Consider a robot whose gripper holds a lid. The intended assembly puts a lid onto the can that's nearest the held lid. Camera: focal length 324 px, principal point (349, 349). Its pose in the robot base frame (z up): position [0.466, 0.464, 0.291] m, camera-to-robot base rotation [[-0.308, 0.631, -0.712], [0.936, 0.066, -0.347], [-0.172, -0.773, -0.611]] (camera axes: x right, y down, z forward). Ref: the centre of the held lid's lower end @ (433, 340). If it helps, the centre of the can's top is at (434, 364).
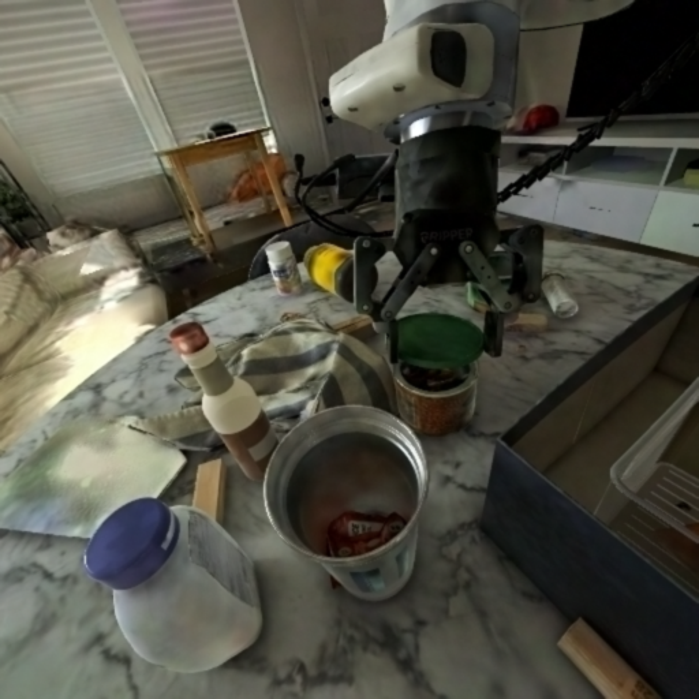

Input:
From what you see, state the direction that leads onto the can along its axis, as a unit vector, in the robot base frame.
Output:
[0.00, 0.00, -1.00]
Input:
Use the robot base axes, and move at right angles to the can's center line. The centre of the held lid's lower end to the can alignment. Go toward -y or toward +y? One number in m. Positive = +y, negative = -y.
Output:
0.001
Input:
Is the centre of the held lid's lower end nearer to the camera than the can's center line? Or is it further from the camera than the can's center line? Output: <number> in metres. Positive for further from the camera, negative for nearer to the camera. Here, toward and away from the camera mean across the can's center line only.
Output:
0.001
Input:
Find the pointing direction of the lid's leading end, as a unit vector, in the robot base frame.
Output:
[0.12, -0.07, -0.99]
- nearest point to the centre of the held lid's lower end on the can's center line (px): (433, 341)
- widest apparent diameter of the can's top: 87 px
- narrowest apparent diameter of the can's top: 57 px
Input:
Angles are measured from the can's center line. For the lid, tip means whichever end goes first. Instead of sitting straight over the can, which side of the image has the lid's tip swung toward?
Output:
Left
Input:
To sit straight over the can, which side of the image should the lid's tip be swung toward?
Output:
Right
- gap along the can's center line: 0.030 m
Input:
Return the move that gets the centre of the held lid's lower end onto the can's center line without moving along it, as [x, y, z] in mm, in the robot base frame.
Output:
[0.9, 0.6, 0.0]
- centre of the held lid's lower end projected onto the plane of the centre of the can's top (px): (433, 363)
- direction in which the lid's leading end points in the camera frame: [0.07, 0.84, 0.54]
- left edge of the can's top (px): (391, 364)
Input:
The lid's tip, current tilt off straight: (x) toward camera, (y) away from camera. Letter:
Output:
x
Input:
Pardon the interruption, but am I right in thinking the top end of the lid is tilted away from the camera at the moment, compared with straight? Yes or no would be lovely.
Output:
Yes
